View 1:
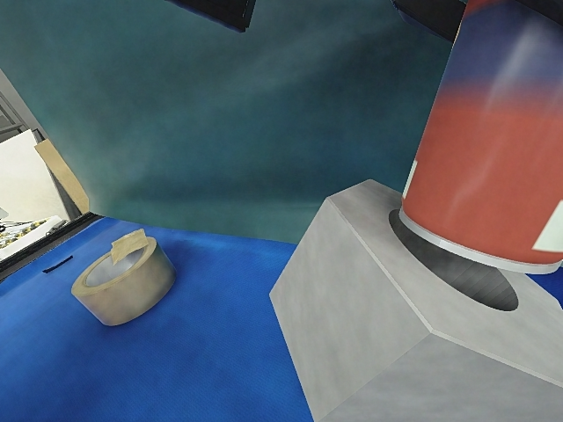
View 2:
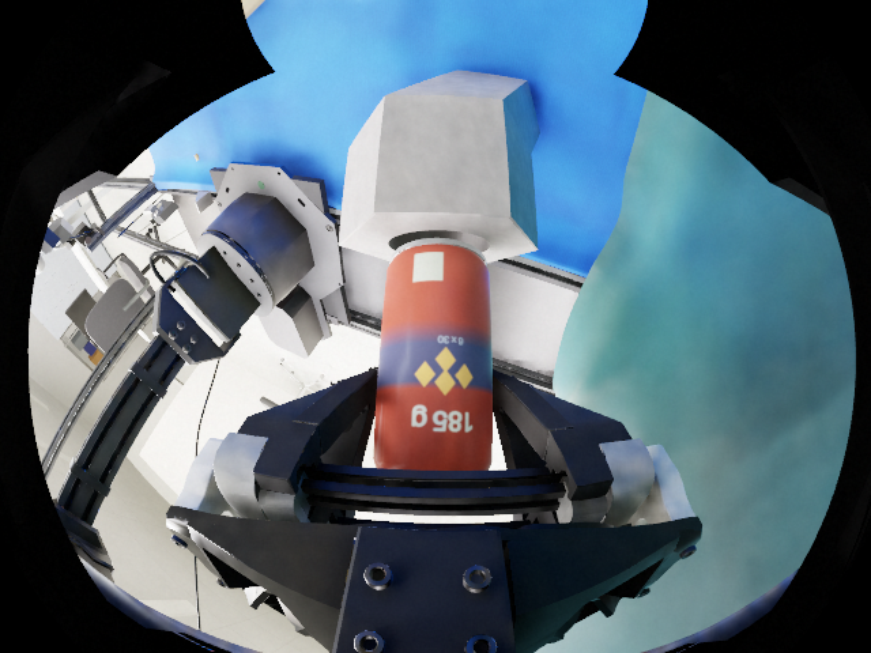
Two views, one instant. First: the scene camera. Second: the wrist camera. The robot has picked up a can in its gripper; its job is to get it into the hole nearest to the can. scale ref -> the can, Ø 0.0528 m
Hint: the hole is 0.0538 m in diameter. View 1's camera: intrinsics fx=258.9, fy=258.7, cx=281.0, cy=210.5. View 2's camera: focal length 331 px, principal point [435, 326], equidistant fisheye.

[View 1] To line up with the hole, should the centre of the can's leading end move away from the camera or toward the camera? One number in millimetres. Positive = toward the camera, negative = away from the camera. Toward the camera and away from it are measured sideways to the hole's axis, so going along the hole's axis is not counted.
0

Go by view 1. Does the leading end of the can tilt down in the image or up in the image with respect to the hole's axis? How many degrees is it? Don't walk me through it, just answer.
Down, 17°

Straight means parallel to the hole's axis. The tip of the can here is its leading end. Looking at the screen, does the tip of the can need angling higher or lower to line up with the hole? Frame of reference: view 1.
Higher

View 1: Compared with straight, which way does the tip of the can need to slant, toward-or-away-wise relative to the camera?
Toward the camera

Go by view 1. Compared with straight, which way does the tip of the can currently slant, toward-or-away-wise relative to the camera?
Away from the camera

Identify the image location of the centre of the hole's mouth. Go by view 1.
[448, 251]

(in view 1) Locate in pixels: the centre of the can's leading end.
[468, 232]

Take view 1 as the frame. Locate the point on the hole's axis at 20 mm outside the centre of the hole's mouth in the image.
[487, 212]

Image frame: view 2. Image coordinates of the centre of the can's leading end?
[438, 265]

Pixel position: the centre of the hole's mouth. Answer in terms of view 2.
[439, 245]

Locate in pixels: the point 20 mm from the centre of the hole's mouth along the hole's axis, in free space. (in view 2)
[438, 282]

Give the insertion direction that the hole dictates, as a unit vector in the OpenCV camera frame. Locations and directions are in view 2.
[0.02, -1.00, 0.03]

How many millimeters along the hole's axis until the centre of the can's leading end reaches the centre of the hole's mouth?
10 mm

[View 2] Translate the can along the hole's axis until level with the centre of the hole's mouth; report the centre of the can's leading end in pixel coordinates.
[438, 246]

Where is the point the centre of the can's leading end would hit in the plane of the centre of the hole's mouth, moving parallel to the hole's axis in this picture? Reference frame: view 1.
[448, 251]
